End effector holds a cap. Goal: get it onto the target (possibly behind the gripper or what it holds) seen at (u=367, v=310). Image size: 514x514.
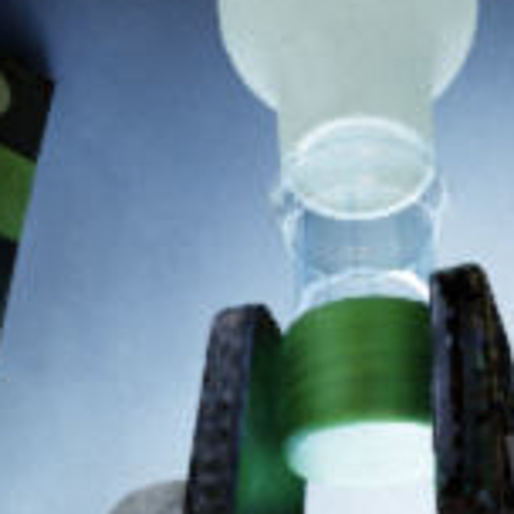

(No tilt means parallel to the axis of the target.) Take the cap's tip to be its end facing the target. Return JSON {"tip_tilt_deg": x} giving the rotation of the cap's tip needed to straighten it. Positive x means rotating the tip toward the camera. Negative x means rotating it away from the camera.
{"tip_tilt_deg": -4}
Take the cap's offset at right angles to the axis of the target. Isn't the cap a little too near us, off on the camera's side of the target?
No
